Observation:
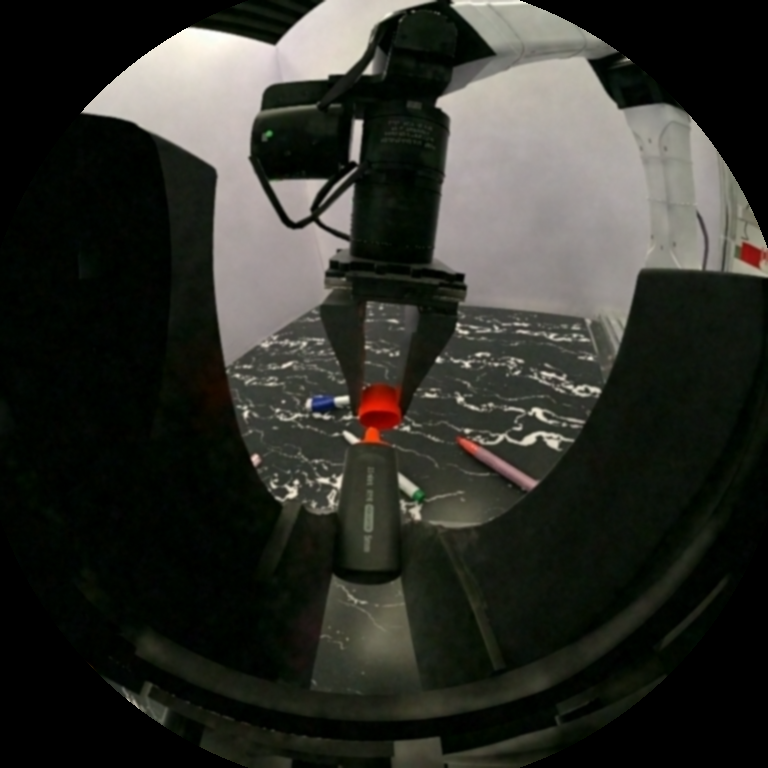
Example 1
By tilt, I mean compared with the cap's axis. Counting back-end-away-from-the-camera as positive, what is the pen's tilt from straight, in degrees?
-10 degrees
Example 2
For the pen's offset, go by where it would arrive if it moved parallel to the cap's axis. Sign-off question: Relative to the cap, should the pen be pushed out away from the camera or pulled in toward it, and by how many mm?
In toward the camera, 1.6 mm
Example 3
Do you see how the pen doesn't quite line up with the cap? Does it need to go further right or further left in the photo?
It needs to go further right.
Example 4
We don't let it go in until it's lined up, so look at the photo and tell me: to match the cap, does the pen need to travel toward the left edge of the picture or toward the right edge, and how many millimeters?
Toward the right edge, 4.3 mm
